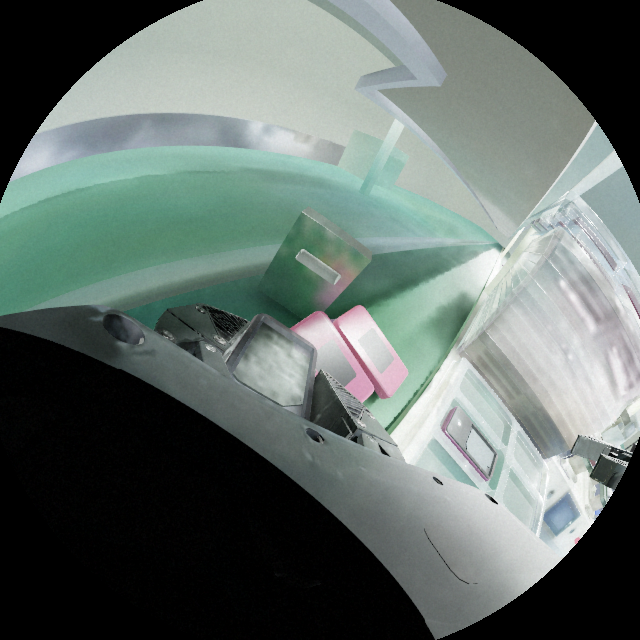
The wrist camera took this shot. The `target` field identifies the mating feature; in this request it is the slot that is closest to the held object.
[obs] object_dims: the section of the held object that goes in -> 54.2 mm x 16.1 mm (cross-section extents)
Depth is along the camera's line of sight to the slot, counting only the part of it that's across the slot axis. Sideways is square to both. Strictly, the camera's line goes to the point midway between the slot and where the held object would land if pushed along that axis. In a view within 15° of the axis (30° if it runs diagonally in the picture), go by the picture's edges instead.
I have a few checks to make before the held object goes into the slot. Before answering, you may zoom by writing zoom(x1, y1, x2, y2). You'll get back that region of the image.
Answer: zoom(160, 210, 400, 450)
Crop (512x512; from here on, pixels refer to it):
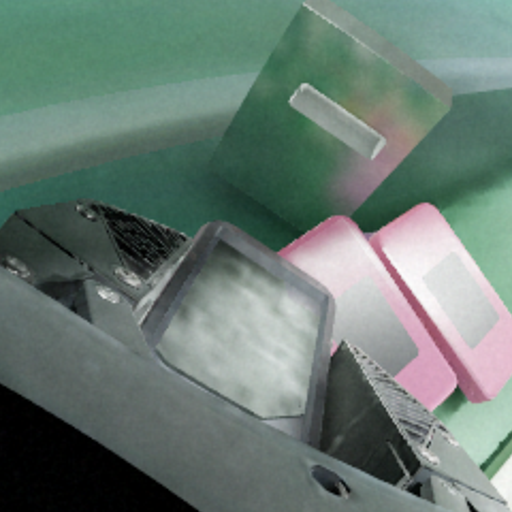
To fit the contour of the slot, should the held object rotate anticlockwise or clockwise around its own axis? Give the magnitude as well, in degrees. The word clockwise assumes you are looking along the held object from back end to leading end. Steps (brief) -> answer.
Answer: Across its leading end, its midline runs from (214, 232) to (318, 300)
Matched to the slot, that would run from (214, 233) to (319, 299)
So it's rolled about 1° clockwise
Answer: 1° anticlockwise
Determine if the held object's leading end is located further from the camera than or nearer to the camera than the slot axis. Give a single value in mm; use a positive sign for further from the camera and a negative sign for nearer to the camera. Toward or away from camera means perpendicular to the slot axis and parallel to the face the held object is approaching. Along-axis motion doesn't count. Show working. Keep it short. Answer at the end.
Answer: Leading end at (267, 267), slot at (337, 121)
Gap along the axis ≈ 114.1 mm
Pushed straight in, it lands at (342, 120)
Its miss has a component of 3.2 px nearer to the camera
Scale that way ≈ 1.62 px/mm
Offset = 3.2 / 1.62 = 2.0 mm
Answer: -2.0
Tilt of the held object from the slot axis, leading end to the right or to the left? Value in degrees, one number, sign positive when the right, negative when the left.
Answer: -3
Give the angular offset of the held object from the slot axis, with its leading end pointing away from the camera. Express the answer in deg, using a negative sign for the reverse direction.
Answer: 17
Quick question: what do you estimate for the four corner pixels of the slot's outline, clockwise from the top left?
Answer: (302, 80), (388, 140), (370, 161), (287, 103)
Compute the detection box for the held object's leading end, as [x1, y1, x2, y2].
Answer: [209, 222, 324, 310]
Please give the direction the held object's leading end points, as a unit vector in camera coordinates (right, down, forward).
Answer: [0.06, -0.44, 0.90]
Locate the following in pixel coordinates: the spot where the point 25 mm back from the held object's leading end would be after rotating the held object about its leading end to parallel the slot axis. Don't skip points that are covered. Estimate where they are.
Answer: (241, 319)
